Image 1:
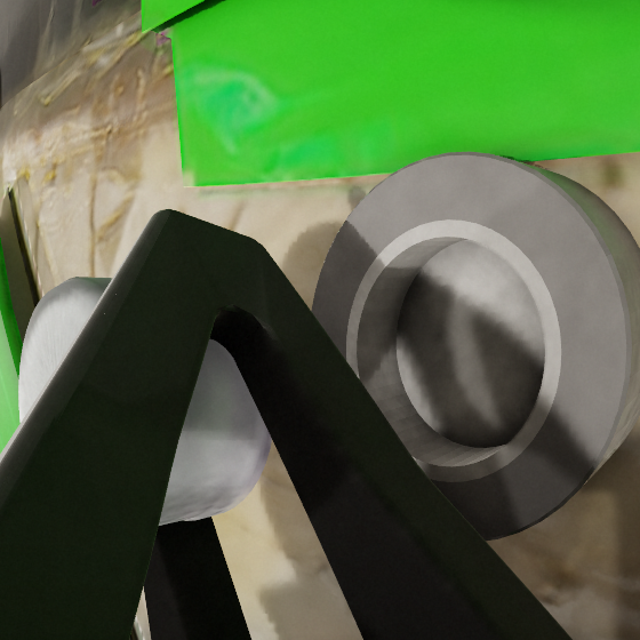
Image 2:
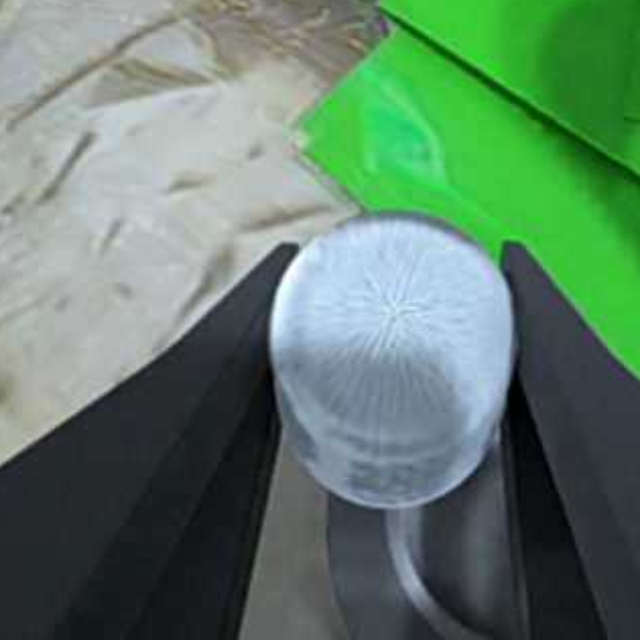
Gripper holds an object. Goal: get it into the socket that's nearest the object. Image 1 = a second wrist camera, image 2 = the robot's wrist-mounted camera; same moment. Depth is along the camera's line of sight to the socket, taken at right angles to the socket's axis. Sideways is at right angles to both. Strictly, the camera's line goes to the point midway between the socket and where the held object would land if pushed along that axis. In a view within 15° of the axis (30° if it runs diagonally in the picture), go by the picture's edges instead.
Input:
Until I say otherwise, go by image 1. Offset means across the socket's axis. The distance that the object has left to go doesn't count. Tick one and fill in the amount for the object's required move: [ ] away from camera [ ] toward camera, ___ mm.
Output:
Toward camera, 17.8 mm
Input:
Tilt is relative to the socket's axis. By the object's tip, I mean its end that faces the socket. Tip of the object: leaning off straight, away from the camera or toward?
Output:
Away
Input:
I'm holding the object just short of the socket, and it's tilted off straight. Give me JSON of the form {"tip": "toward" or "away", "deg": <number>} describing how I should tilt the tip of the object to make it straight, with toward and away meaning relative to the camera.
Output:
{"tip": "toward", "deg": 4}
